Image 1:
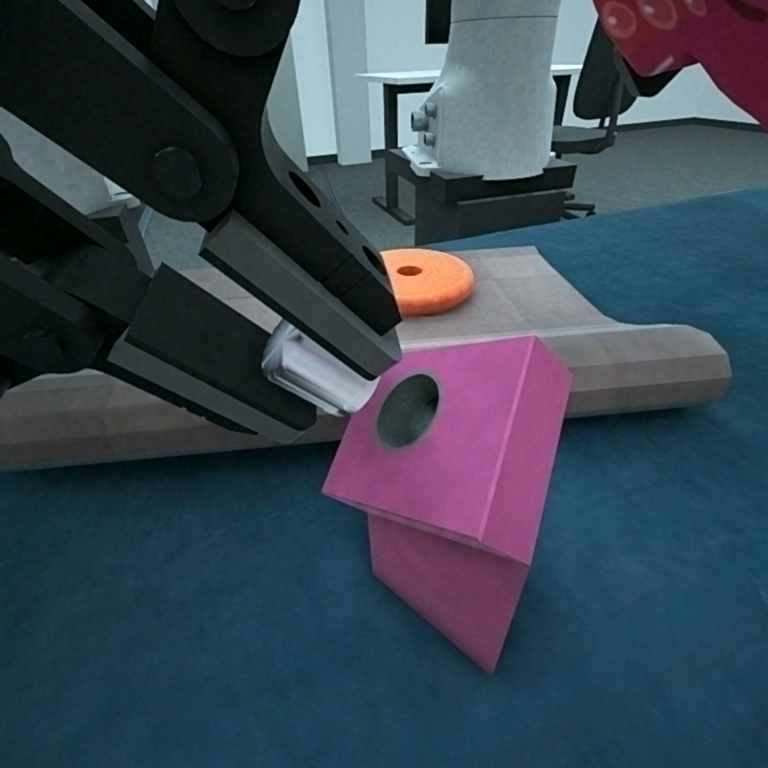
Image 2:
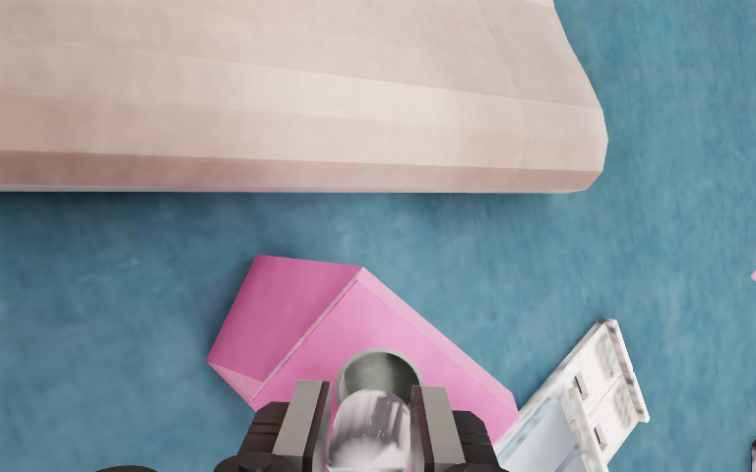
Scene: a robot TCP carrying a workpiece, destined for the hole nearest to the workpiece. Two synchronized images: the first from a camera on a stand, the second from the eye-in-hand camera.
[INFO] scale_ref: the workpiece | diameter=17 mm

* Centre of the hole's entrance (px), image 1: (406, 409)
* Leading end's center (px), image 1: (353, 379)
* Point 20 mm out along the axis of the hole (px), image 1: (343, 368)
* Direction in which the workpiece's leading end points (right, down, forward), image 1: [0.70, 0.41, 0.59]
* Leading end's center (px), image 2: (374, 425)
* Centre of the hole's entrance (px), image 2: (379, 391)
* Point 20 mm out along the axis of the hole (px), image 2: (374, 423)
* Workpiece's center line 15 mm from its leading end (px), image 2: (367, 460)
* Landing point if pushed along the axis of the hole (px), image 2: (379, 397)
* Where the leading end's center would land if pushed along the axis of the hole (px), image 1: (407, 414)
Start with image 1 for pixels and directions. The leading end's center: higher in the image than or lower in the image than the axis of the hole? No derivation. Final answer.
Lower
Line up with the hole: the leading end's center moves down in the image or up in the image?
Up
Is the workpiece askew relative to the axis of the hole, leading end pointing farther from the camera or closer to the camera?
Farther
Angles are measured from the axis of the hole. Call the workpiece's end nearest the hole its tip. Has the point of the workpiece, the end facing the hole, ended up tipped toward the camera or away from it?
Away from it
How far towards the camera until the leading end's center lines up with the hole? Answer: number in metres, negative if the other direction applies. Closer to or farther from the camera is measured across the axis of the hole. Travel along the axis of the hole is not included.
-0.0013
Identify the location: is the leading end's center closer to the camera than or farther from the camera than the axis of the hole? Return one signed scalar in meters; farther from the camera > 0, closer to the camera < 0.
-0.0013
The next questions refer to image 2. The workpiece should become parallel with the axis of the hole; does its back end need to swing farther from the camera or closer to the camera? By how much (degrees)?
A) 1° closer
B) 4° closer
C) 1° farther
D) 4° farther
B
